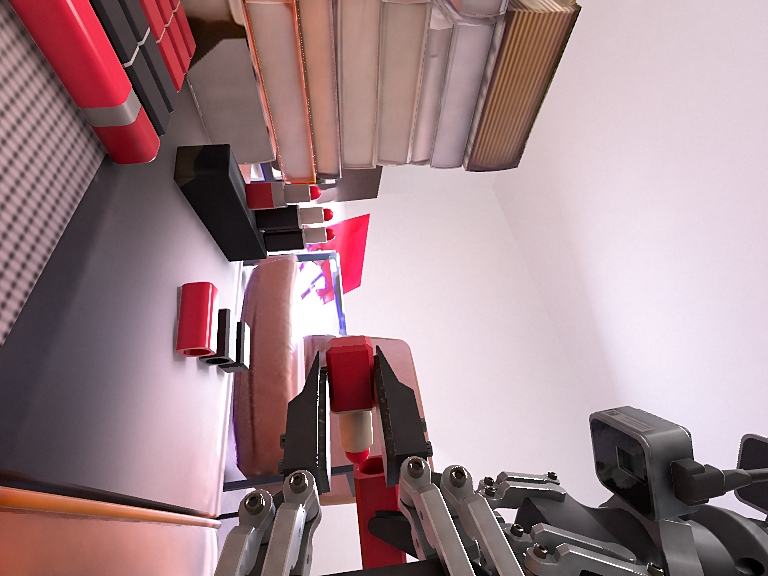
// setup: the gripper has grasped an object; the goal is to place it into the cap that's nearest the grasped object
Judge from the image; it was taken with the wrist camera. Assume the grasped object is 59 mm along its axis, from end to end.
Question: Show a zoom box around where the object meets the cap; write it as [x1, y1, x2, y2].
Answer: [270, 360, 420, 510]
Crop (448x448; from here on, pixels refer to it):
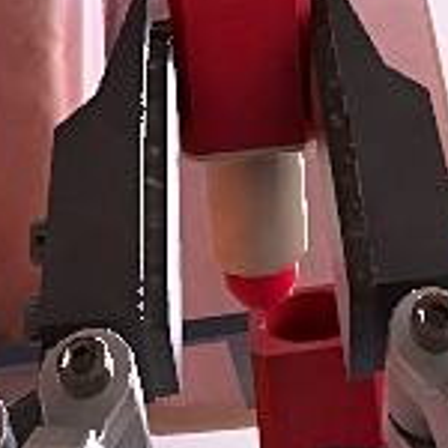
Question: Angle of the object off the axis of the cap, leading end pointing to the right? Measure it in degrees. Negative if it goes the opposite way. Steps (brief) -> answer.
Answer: Leading end at [263, 301]
30 mm back along its center line: [249, 124]
If it were straight, that would be at [245, 115]
The difference has a component of 2.9 px to the right
At about 6.38 px/mm, that's 2.9 / 6.38 = 0.5 mm
Its back end leans asin(0.5 / 30) = 1° that way, so its leading end points to the left
=> -1
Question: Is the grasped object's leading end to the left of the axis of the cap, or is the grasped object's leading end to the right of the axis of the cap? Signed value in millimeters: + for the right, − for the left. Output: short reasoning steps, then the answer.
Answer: Leading end at [263, 301], cap at [313, 315]
Gap along the axis ≈ 3.3 mm
Pushed straight in, it lands at [265, 321]
Its miss has a component of 48.0 px to the left
Scale that way ≈ 6.27 px/mm
Offset = 48.0 / 6.27 = 7.7 mm
=> -7.7
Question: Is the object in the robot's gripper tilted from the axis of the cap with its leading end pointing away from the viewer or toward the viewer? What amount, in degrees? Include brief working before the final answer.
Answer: If it were straight, the object would be seen about 65° from end-on
It's seen about 57° from end-on
Its back end leans 65 - 57 = 8° toward the viewer, so its leading end points away from the viewer
=> 8 degrees away
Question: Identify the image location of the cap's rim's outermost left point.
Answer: [260, 322]
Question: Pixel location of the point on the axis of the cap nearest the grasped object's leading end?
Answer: [311, 295]
